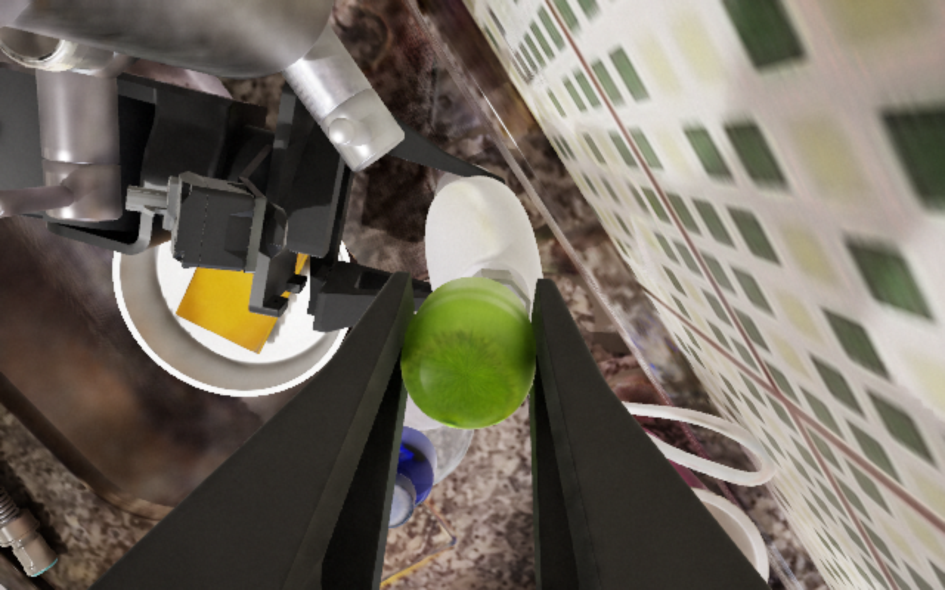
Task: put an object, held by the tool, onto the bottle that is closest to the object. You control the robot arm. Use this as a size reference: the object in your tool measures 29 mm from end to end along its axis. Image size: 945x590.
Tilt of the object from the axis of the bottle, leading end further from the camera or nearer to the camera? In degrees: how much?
5° further
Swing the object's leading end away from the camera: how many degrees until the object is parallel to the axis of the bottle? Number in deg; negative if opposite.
-5
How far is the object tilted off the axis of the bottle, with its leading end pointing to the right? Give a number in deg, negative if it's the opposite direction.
3
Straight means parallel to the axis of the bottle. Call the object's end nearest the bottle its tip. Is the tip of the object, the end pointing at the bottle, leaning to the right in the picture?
Yes
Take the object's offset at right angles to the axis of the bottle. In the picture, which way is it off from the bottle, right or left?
left
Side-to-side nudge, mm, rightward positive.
5.9 mm
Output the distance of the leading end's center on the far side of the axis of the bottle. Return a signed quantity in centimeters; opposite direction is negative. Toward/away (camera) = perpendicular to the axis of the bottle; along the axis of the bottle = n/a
-0.49
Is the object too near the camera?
Yes
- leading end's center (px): (472, 334)
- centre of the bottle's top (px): (494, 313)
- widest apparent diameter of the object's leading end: 117 px
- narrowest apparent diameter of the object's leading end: 113 px
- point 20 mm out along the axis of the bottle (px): (498, 336)
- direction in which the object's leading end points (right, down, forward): [0.04, -0.18, 0.98]
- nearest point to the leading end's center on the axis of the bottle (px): (501, 351)
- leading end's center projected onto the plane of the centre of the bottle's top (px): (471, 298)
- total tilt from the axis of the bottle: 5°
